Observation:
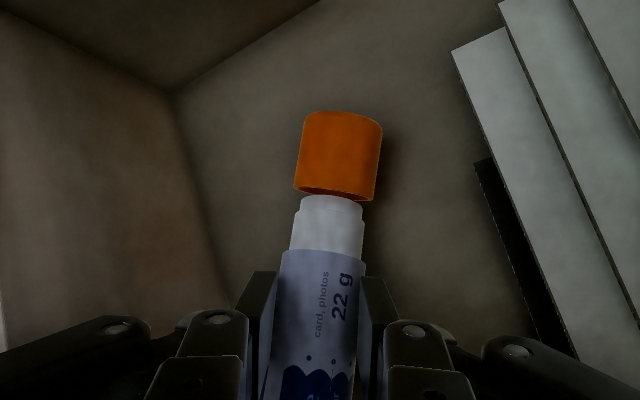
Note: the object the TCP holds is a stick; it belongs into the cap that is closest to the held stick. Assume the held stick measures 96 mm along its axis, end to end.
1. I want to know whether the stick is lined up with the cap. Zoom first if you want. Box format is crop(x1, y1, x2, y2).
crop(190, 110, 480, 400)
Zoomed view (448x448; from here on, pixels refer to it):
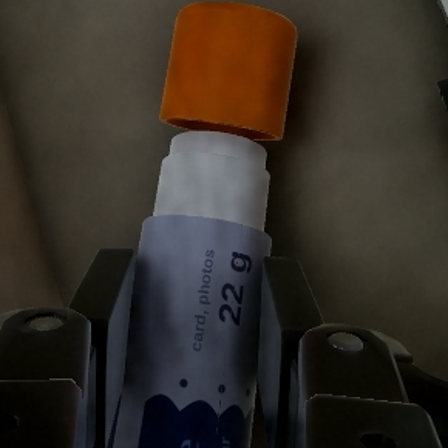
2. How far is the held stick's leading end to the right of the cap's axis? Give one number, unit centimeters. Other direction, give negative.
+0.03
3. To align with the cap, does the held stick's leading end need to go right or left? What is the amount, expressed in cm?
left, 0.03 cm
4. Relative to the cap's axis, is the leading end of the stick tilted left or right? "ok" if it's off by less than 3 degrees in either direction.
ok
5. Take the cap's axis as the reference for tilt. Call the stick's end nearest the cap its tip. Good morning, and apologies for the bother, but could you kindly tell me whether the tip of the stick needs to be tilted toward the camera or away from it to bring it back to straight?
Toward
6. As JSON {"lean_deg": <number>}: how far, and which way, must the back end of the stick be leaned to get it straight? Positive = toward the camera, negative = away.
{"lean_deg": -15}
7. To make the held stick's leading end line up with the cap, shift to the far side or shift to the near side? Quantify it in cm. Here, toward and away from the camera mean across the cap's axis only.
Unclear from this view: probably between 0.30 cm to the near side and 1.10 cm to the far side. A closer look or another angle would help.
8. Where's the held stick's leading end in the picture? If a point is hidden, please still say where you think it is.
[218, 148]
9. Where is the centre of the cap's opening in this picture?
[220, 129]
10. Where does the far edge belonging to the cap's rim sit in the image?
[219, 135]
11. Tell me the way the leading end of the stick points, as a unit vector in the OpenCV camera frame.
[0.14, -0.93, 0.34]
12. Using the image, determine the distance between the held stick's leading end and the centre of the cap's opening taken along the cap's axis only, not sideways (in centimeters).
0.41 cm
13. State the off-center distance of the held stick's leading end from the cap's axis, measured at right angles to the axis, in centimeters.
0.03 cm
